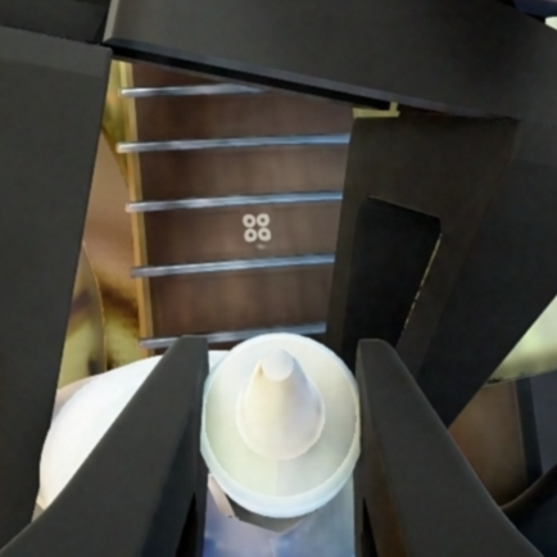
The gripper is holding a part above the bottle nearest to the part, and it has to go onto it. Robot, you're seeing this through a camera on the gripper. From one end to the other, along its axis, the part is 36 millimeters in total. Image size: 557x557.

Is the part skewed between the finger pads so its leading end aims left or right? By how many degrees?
0°
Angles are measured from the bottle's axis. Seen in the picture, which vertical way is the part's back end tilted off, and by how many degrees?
Up, 7°
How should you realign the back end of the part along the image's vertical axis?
Tilt it down
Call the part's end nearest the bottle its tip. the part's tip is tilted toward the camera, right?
no
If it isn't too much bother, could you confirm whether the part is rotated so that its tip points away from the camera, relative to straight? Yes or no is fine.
Yes
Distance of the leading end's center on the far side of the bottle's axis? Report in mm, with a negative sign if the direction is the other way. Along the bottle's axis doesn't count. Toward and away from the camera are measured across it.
-0.5
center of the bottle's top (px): (274, 469)
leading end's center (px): (281, 432)
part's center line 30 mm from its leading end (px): (278, 377)
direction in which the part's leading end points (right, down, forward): [0.02, 0.45, 0.89]
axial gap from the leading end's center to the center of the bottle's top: 3.9 mm
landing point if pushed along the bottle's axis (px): (271, 432)
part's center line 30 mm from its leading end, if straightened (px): (385, 431)
